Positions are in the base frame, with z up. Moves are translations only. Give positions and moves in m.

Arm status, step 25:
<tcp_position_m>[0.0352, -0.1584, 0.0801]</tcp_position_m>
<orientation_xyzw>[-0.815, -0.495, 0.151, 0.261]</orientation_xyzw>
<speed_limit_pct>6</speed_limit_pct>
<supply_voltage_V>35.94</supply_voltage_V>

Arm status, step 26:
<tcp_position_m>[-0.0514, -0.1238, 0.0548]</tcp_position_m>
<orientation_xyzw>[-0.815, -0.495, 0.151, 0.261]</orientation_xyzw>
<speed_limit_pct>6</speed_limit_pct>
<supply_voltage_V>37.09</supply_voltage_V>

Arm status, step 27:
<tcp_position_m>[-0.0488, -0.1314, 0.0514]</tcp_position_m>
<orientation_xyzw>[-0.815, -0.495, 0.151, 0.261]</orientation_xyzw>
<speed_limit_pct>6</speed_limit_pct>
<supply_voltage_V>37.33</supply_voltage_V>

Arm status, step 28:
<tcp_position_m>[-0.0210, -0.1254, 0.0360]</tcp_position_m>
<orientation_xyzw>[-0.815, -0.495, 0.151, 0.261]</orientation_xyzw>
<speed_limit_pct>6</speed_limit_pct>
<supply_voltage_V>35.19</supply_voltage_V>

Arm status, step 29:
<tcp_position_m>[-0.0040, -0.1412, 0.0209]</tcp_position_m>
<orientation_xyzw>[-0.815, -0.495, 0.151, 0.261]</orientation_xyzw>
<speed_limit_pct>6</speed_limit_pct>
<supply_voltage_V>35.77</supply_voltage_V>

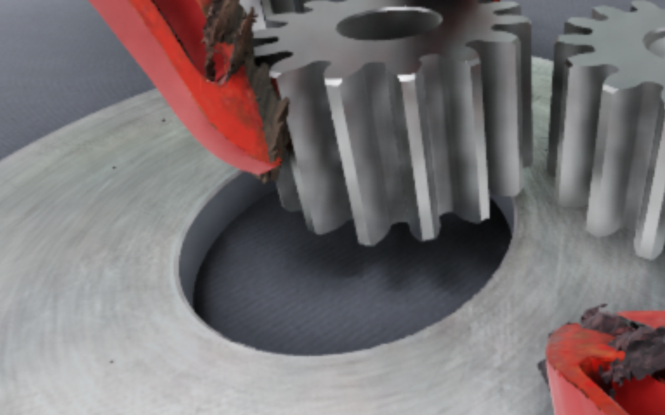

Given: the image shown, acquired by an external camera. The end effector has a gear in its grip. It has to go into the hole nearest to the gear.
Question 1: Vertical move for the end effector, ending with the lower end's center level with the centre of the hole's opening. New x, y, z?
[-0.0040, -0.1412, 0.0181]
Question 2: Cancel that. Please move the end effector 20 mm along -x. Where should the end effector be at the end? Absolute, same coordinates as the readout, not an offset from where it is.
[-0.0240, -0.1412, 0.0209]
